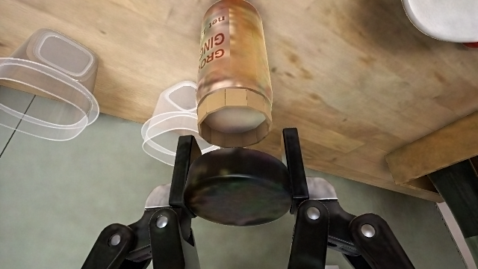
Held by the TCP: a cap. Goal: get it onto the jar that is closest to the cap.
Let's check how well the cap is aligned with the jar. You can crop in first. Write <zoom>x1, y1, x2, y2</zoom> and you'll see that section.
<zoom>140, 60, 310, 230</zoom>
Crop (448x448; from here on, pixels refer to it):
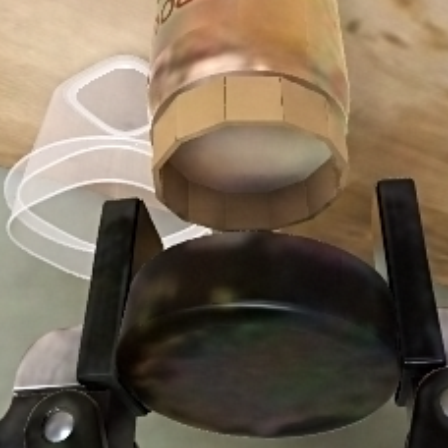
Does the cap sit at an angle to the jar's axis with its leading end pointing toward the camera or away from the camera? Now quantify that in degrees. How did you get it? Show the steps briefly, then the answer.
Leading end at (261, 309)
10 mm back along its center line: (259, 359)
If it were straight, that would be at (264, 362)
The difference has a component of 2.5 px toward the camera
At about 1.99 px/mm, that's 2.5 / 1.99 = 1.3 mm
Its tail end leans asin(1.3 / 10) = 7° that way, so its leading end points away from the camera
So: Away, 7°
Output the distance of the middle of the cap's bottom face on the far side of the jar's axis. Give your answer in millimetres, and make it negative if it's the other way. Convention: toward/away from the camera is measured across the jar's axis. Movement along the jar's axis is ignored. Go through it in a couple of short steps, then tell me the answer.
Leading end at (261, 309), jar at (251, 182)
Gap along the axis ≈ 31.0 mm
Pushed straight on, it lands at (254, 172)
Its miss has a component of 10.3 px toward the camera
Scale that way ≈ 2.73 px/mm
Offset = 10.3 / 2.73 = 3.8 mm
So: -3.8
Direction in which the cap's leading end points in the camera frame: [0.04, -0.76, 0.65]
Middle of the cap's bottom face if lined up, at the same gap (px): (258, 317)
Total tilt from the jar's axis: 9°
